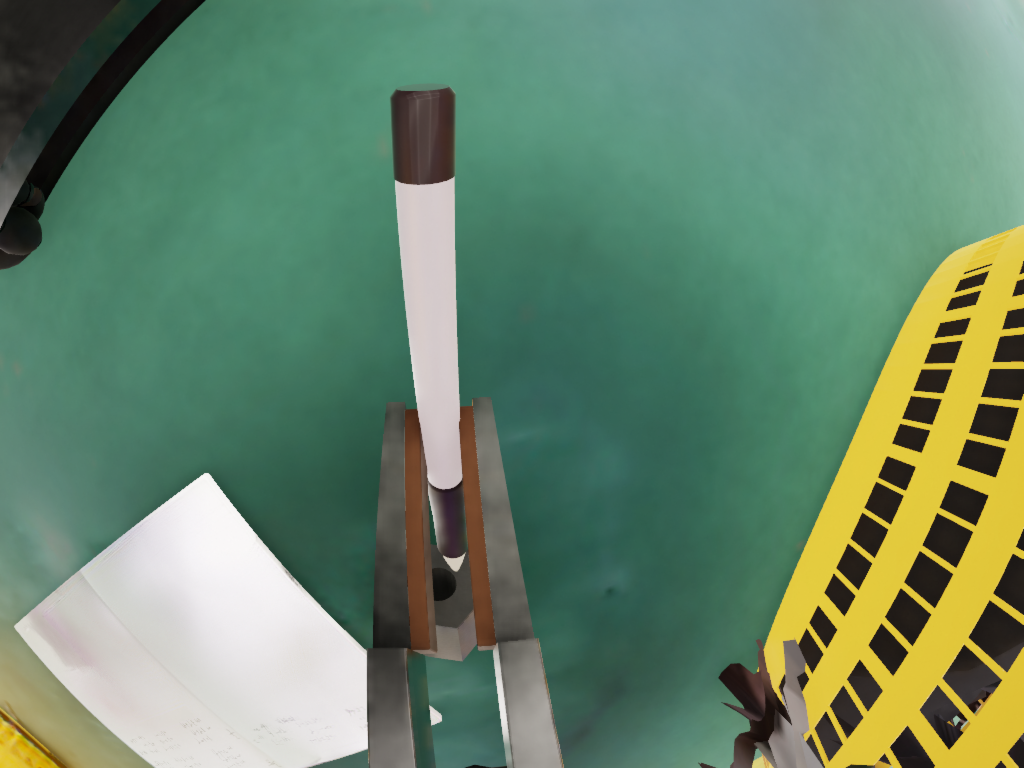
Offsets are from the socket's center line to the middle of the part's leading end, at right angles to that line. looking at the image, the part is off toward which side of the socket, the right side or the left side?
the right side
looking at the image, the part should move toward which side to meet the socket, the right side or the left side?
the left side
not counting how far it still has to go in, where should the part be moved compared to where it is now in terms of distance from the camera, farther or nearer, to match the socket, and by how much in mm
nearer, 3 mm
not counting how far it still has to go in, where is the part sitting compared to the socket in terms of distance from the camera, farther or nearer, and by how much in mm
farther, 3 mm
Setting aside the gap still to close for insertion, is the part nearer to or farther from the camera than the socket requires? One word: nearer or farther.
farther
